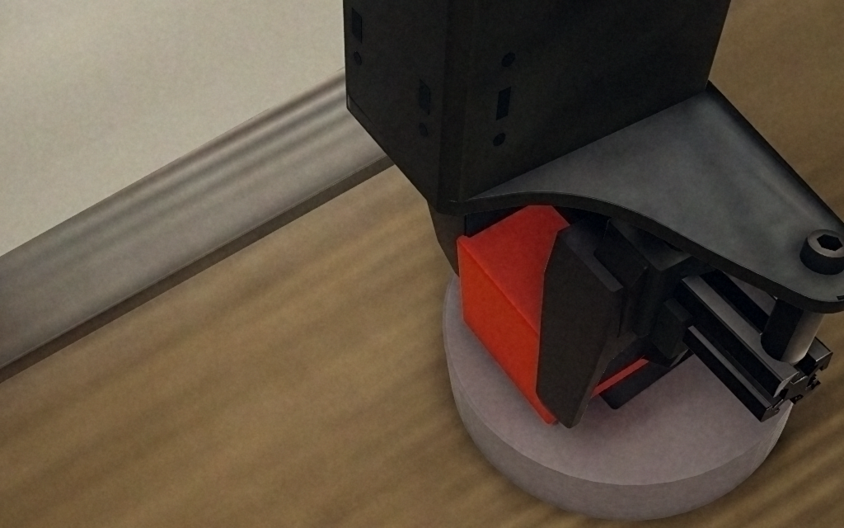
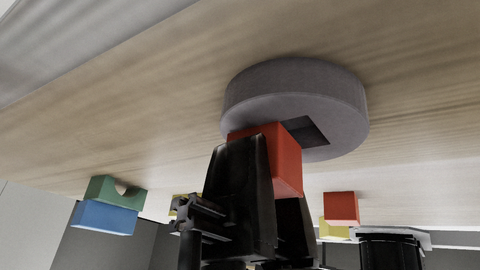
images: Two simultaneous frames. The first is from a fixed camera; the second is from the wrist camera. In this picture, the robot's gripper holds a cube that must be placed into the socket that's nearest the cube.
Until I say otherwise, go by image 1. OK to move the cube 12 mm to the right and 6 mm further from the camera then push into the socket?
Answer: Not yet. Twist the cube 2.2° anticlockwise, as seen from its back end. Then make that move, and guide it straight in.

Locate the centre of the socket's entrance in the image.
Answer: (622, 312)

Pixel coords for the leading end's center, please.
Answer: (562, 335)

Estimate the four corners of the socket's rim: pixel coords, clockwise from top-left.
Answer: (514, 301), (629, 224), (734, 324), (614, 411)

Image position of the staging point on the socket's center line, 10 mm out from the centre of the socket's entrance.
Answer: (624, 286)

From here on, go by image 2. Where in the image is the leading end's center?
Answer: (265, 139)

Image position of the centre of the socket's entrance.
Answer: (290, 136)

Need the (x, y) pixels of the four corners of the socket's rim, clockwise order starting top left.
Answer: (248, 128), (307, 114), (331, 144), (277, 153)

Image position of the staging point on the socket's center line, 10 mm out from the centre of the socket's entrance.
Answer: (290, 154)

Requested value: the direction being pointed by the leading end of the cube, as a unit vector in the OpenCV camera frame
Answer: [0.07, -0.87, 0.49]

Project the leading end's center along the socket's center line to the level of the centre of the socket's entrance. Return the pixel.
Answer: (265, 138)

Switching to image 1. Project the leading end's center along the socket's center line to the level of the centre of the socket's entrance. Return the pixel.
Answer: (562, 337)

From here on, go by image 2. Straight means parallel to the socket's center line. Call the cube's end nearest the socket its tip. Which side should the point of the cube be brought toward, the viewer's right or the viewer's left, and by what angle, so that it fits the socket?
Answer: The viewer's right, 1.9°

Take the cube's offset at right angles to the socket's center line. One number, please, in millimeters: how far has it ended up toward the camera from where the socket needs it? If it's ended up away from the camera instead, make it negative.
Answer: -4 mm

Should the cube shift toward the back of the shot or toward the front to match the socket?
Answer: Toward the front
